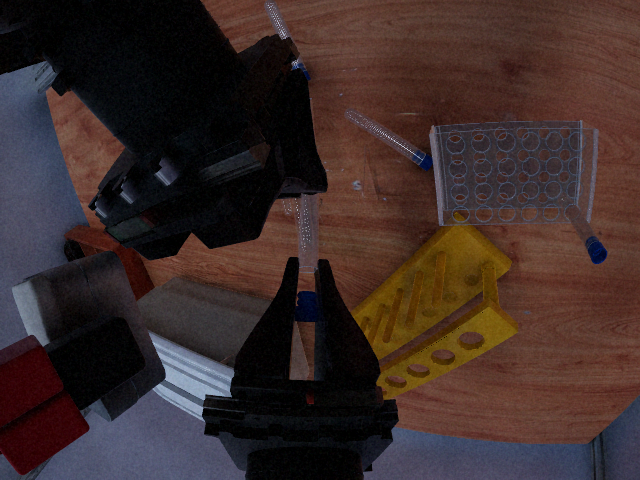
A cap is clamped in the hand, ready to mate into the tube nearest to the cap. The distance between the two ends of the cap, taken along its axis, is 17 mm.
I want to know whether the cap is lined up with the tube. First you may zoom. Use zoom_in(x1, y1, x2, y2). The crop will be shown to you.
zoom_in(250, 230, 350, 330)
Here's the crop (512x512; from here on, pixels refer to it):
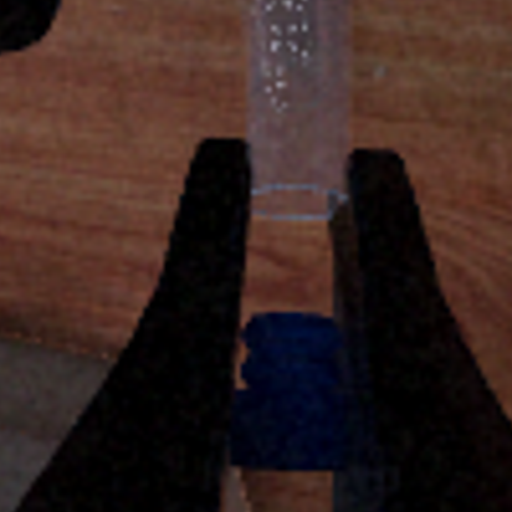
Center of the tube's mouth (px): (296, 204)
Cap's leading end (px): (292, 317)
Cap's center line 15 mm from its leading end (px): (287, 453)
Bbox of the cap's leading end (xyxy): [242, 311, 341, 324]
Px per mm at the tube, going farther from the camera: 2.7
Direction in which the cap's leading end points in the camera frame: [0.02, -0.96, 0.29]
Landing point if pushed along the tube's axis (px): (294, 208)
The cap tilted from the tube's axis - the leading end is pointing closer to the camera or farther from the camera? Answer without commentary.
Closer
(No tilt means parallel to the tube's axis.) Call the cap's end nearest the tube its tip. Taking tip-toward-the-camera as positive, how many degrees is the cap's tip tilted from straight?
6 degrees
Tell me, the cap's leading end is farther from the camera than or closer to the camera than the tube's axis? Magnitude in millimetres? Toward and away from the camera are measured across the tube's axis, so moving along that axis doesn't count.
Farther, 1.6 mm
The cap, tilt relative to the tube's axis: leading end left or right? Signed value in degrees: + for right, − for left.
1
